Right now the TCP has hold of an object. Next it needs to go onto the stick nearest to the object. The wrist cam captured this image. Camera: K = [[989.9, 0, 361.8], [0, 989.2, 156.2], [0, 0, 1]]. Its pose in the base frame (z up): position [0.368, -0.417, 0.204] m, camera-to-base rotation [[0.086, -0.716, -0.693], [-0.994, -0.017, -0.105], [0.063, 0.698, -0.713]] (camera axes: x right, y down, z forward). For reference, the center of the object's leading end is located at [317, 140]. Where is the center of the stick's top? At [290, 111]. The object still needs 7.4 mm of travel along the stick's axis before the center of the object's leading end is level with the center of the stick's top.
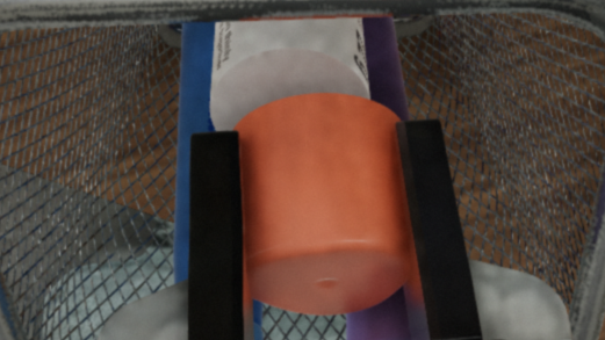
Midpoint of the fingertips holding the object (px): [318, 163]
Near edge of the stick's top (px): [287, 47]
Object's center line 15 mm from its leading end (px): [323, 225]
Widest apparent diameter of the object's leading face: 177 px
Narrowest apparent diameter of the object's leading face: 90 px
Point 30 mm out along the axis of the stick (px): [293, 252]
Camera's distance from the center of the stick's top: 16.3 cm
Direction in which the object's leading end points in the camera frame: [-0.08, -0.87, 0.49]
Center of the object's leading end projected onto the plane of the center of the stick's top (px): [316, 109]
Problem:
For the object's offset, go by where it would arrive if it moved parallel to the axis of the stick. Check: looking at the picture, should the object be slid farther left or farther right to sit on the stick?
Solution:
Farther left
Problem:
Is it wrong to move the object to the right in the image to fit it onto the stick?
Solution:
Yes
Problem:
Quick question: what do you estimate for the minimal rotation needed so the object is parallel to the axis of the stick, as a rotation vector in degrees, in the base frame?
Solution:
[-2, 16, 0]
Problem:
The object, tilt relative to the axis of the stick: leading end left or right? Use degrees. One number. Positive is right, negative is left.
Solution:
-1
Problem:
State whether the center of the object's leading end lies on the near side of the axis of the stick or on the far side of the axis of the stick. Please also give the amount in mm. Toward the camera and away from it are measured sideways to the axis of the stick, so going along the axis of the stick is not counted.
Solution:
Near side, 0.2 mm
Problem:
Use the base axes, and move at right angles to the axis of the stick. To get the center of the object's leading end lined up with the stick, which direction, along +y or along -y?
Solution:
+y
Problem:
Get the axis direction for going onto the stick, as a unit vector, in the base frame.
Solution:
[0.00, 0.00, -1.00]
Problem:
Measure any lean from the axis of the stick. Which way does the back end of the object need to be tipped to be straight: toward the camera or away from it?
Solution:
The back end needs to be tipped toward the camera.
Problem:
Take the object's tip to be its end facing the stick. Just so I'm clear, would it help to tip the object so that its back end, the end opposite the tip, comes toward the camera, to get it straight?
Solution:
Yes
